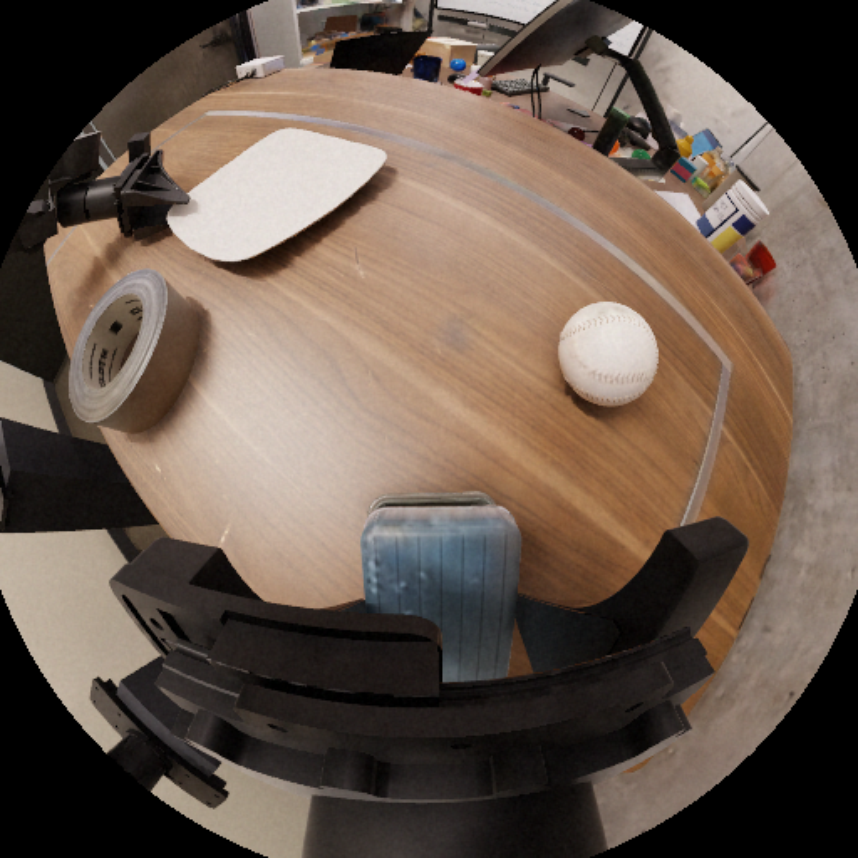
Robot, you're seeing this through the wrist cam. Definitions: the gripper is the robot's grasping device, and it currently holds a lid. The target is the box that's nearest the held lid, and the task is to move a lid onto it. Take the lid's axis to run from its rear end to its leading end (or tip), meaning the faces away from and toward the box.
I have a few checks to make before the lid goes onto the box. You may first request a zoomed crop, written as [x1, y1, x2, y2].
[240, 430, 640, 830]
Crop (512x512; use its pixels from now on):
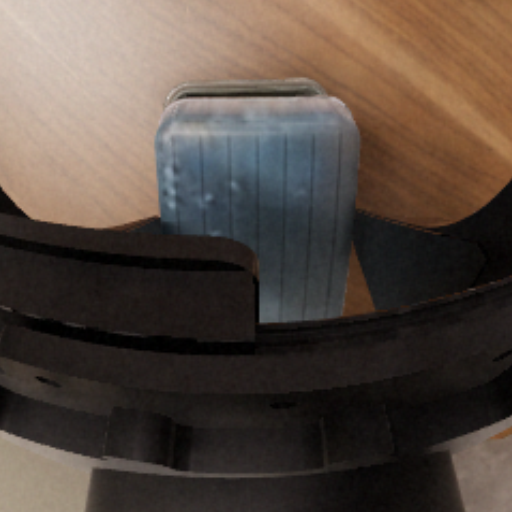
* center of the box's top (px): (251, 208)
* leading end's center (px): (256, 227)
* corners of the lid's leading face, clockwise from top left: (157, 97), (353, 93), (335, 316), (177, 319)
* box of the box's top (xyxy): [167, 83, 328, 311]
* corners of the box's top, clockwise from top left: (167, 88), (328, 83), (326, 301), (178, 311)
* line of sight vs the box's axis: 20 degrees
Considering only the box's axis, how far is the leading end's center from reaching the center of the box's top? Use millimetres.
Hard to tell at this size: roughly 8 to 29 mm. A closer look would settle it.
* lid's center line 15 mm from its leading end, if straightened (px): (261, 241)
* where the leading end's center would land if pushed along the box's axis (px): (253, 216)
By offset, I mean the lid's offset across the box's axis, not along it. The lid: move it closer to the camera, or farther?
Closer
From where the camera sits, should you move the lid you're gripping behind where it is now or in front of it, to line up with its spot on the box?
In front
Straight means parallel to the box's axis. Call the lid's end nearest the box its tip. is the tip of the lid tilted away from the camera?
no
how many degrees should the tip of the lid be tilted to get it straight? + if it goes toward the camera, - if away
-9°
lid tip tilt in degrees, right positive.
8
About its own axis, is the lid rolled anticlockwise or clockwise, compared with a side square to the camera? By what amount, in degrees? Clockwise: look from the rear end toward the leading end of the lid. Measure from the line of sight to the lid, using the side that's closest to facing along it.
clockwise, 2 degrees
